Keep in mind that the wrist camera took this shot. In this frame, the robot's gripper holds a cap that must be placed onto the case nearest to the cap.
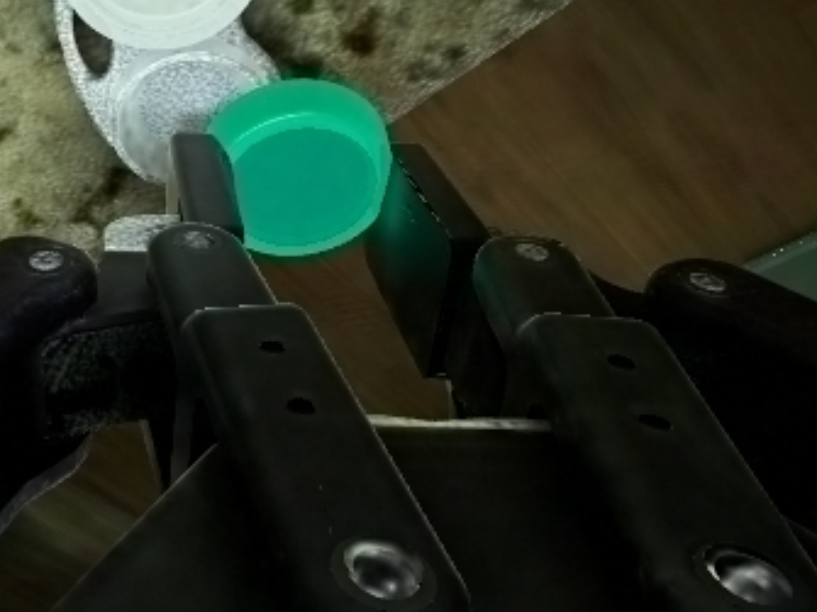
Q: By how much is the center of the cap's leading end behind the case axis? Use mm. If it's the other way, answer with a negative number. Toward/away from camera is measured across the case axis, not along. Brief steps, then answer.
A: Leading end at (291, 156), case at (191, 125)
Gap along the axis ≈ 4.6 mm
Pushed straight on, it lands at (288, 140)
Its miss has a component of 30.7 px away from the viewer
Scale that way ≈ 4.74 px/mm
Offset = 30.7 / 4.74 = 6.5 mm
So: 6.5
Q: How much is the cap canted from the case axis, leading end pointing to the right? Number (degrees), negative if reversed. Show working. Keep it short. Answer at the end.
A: Leading end at (291, 156)
10 mm back along its center line: (300, 195)
If it were straight, that would be at (300, 195)
The difference has a component of 0.2 px to the right
At about 6.43 px/mm, that's 0.2 / 6.43 = 0.0 mm
Its tail end leans asin(0.0 / 10) = 0° that way
So: 0
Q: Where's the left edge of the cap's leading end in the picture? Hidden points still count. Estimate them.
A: (198, 172)
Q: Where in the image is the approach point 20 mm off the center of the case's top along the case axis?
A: (200, 202)
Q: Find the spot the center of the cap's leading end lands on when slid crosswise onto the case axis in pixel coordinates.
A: (193, 141)
